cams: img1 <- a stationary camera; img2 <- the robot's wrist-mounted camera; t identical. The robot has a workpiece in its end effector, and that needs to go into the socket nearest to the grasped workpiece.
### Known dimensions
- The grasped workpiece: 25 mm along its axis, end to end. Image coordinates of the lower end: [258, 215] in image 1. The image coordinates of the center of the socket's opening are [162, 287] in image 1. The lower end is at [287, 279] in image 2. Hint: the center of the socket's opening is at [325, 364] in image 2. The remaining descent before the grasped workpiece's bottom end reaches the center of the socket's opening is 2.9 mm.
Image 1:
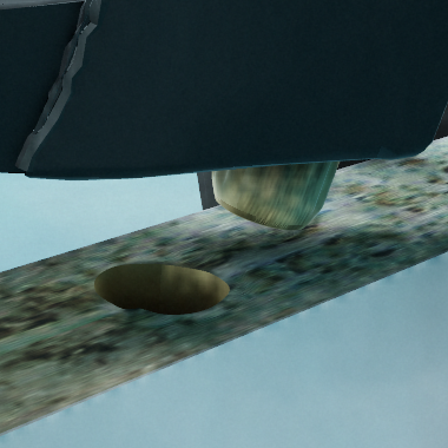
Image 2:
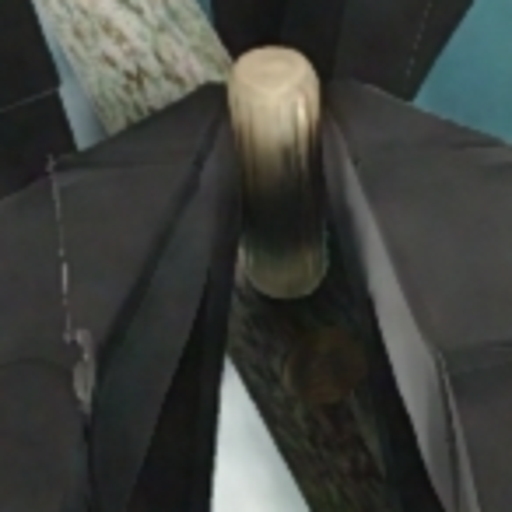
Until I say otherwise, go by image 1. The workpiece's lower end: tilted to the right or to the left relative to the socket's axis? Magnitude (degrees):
left, 12.5°

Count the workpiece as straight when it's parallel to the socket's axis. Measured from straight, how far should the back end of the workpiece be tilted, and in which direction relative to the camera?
6.8°, toward the camera

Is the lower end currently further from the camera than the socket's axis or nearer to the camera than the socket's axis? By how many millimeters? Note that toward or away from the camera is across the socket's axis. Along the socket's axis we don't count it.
further, 6 mm

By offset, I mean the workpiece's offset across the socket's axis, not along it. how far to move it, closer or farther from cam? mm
closer, 6 mm
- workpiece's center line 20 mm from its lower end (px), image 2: [274, 108]
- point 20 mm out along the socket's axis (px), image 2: [320, 238]
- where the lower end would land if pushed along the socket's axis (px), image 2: [288, 296]
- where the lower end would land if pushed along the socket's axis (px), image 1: [254, 256]
